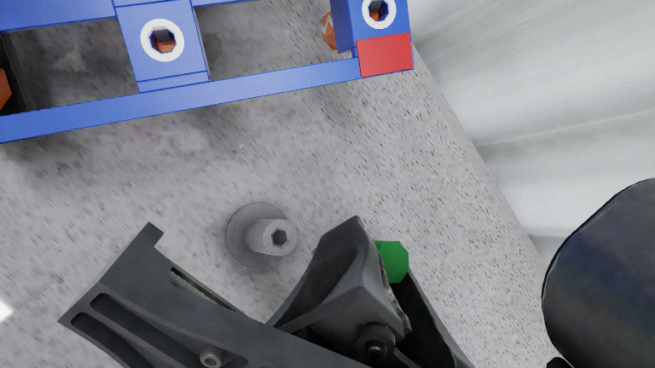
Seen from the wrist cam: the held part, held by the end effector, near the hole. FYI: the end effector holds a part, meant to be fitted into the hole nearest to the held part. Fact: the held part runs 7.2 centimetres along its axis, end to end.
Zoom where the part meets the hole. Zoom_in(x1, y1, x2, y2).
zoom_in(250, 200, 350, 300)
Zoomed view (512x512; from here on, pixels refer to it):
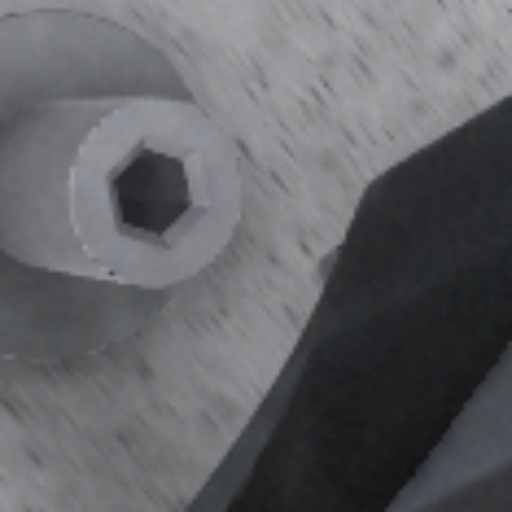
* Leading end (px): (329, 268)
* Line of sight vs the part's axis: 25°
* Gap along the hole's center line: 0.026 m
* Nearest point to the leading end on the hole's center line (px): (256, 200)
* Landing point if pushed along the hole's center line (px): (225, 254)
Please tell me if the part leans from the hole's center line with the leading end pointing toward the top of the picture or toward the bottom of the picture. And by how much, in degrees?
Unclear from this view: somewhere between 37° up and 6° down. A closer look or another angle would help.
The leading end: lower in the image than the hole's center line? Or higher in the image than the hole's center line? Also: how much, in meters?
Lower, 0.006 m
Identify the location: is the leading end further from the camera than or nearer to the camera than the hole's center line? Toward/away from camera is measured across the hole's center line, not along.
Further
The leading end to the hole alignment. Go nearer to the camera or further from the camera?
Nearer
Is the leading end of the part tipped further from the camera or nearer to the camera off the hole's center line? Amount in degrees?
Hard to tell from this view: somewhere between 5° nearer and 38° further. I'd look again from closer, or from another side.
